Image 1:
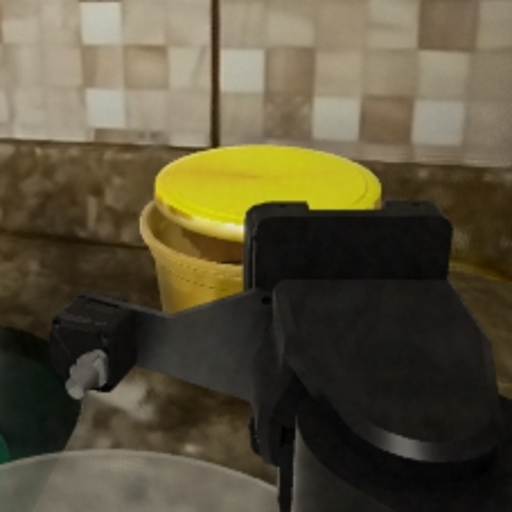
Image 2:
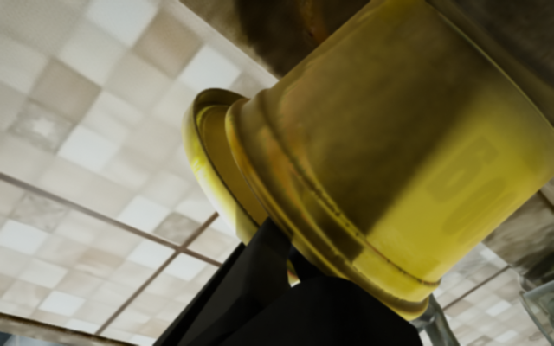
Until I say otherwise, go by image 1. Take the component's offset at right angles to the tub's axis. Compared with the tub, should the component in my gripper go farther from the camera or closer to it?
It should go closer to the camera.
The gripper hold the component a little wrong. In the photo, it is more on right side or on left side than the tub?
Right side
